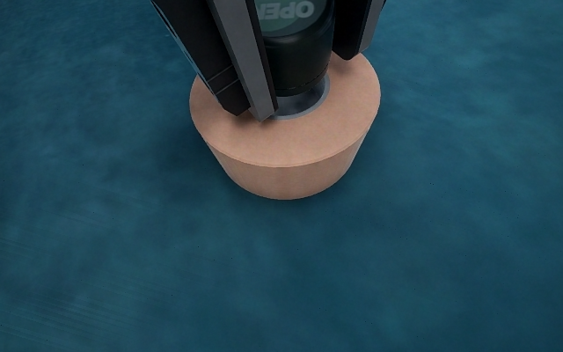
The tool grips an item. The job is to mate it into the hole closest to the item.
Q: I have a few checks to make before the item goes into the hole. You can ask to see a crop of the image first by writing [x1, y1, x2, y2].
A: [180, 0, 360, 180]
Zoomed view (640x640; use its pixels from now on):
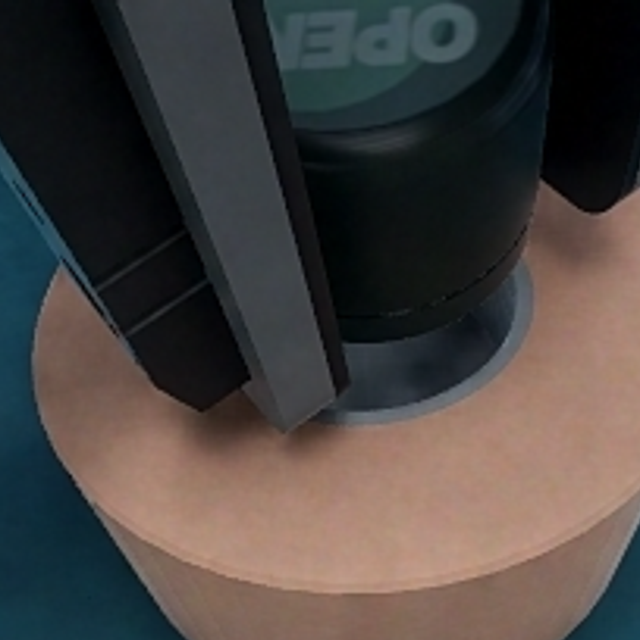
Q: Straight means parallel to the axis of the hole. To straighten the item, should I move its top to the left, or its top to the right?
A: Top to the right
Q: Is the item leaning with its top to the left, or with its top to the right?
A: Top to the left
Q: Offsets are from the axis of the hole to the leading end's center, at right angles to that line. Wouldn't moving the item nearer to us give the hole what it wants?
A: Yes
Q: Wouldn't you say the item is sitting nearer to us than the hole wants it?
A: No
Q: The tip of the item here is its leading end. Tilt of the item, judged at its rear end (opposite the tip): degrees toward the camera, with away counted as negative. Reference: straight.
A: 8°
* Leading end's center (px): (378,221)
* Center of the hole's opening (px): (364,295)
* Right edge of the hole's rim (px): (516,285)
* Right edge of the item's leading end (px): (531,202)
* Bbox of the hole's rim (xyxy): [215, 198, 517, 411]
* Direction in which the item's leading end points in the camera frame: [0.11, 0.31, 0.95]
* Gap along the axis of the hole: 6 mm
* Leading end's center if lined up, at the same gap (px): (360,243)
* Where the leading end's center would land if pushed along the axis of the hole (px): (380,273)
